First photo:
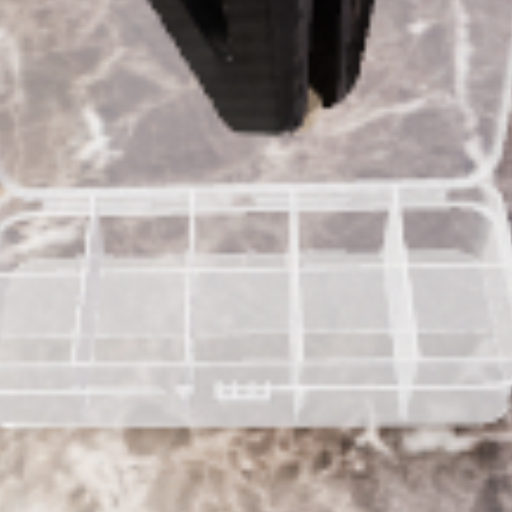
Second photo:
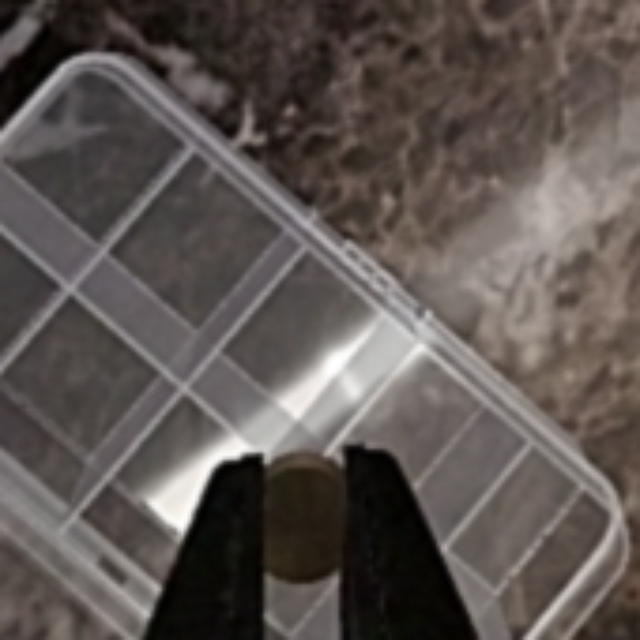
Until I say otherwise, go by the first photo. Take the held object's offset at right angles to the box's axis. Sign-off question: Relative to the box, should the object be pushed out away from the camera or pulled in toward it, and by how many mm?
Out away from the camera, 6.9 mm

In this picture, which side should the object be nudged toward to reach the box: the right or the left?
It should be nudged toward the left.
